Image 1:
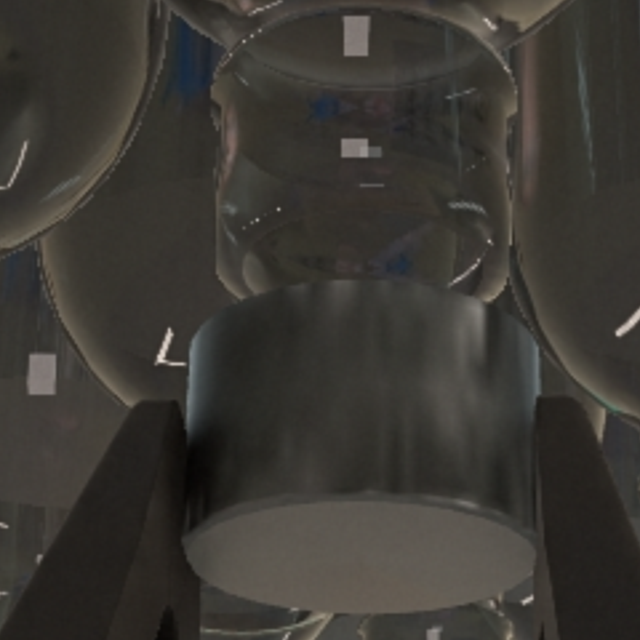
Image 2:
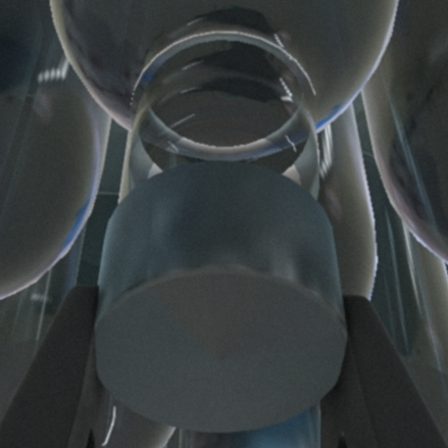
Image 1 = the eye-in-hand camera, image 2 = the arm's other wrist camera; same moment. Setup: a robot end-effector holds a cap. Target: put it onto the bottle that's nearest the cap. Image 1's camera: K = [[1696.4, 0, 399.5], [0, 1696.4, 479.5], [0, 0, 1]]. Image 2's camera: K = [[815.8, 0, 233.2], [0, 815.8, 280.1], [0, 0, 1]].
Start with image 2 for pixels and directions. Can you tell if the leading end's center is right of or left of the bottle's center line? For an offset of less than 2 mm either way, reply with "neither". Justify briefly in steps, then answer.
Leading end at (219, 252), bottle at (223, 193)
Gap along the axis ≈ 9.1 mm
Pushed straight on, it lands at (220, 204)
Its miss has a component of 3.4 px left
Scale that way ≈ 7.75 px/mm
Offset = 3.4 / 7.75 = 0.4 mm
Answer: neither
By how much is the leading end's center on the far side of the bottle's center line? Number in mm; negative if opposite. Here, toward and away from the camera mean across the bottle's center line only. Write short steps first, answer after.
Image 2: leading end at (219, 252), bottle at (223, 193)
Image 1: leading end at (364, 362), bottle at (363, 273)
Let g be the gap along the axis, d the offset away from image 2's camera, and s the offset to the right in image 2
s ≈ -0.4 mm
In image 2 it looks 7.2 mm out along the axis: 0.64 g + 0.77 d = 7.2
In image 1 it looks 7.0 mm out along the axis: 0.87 g - 0.48 d + 0.06 s = 7.0
Solving: g = 9.1 mm, d = 1.8 mm
Answer: 1.8
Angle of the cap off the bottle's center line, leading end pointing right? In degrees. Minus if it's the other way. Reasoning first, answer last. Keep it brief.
Leading end at (219, 252)
10 mm back along its center line: (219, 313)
If it were straight, that would be at (219, 314)
The difference has a component of 0.5 px right
At about 8.8 px/mm, that's 0.5 / 8.8 = 0.1 mm
Its rear end leans asin(0.1 / 10) = 1° that way, so its leading end points left
Answer: -1
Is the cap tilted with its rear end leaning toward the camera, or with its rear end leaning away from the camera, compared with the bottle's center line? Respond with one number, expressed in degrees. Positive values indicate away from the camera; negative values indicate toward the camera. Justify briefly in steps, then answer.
If it were straight, the cap would be seen about 44° from end-on
It's seen about 43° from end-on
Its rear end leans 44 - 43 = 1° toward the camera, so its leading end points away from the camera
Answer: -1
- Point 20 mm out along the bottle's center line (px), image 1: (361, 496)
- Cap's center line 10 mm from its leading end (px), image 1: (363, 478)
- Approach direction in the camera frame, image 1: [0.00, -0.93, 0.38]
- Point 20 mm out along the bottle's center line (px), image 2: (223, 310)
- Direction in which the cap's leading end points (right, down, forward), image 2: [-0.01, -0.71, 0.70]
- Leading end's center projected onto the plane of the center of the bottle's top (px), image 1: (365, 263)
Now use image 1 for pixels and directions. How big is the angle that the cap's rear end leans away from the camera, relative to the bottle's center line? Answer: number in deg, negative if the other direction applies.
1
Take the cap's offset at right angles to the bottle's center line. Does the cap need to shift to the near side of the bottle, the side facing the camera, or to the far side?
far
